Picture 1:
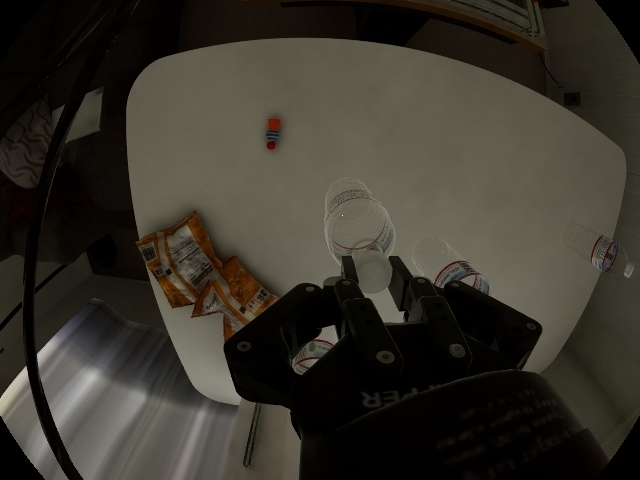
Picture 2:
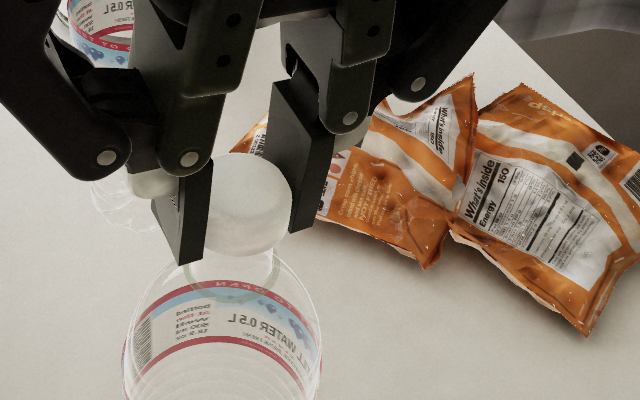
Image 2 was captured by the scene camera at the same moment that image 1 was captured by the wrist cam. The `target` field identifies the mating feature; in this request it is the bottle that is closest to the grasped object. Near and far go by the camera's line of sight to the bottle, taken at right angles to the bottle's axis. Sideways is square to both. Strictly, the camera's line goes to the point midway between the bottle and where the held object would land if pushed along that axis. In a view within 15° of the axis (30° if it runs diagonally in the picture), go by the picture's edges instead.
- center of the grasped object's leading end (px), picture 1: [369, 269]
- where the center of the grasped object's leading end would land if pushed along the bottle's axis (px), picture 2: [235, 235]
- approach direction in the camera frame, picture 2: [-0.12, 0.69, 0.71]

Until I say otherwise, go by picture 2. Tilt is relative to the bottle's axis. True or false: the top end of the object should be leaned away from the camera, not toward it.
True

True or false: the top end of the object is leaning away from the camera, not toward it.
False
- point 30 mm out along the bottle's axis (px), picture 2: [239, 160]

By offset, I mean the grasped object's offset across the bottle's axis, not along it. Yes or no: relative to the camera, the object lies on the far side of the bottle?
Yes

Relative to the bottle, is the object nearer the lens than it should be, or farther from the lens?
Farther

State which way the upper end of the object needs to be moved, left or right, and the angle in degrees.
Left, 2 degrees

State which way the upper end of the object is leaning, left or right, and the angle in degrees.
Right, 2 degrees
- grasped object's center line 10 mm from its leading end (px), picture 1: [372, 275]
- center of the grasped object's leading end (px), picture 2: [236, 216]
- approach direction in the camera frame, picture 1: [0.00, -0.38, 0.93]
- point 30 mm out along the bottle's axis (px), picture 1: [378, 285]
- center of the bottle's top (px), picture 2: [233, 239]
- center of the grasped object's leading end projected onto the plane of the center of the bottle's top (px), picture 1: [367, 263]
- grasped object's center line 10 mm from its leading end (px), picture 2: [239, 191]
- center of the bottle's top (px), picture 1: [369, 262]
